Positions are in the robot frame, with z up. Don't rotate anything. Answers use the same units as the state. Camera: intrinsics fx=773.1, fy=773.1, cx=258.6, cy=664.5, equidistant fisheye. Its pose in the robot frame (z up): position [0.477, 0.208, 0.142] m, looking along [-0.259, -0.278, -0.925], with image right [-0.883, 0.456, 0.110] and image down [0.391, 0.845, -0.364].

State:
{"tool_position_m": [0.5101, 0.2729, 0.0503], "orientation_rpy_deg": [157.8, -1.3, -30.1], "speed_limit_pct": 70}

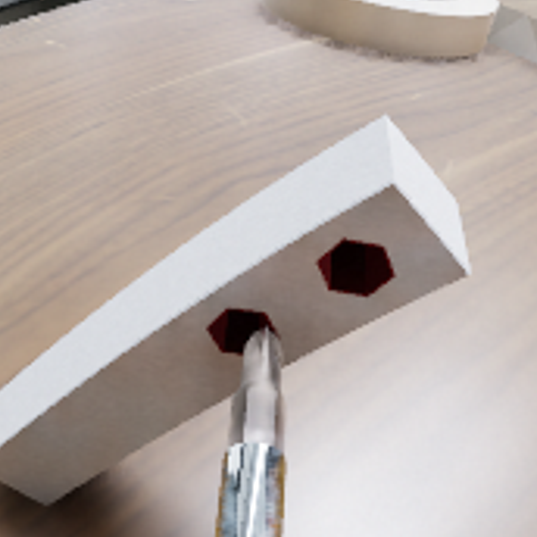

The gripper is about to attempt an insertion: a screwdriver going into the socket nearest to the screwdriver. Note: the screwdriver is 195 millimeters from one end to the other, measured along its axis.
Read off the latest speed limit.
70%
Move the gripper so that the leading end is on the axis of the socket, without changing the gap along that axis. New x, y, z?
[0.5128, 0.2713, 0.0461]
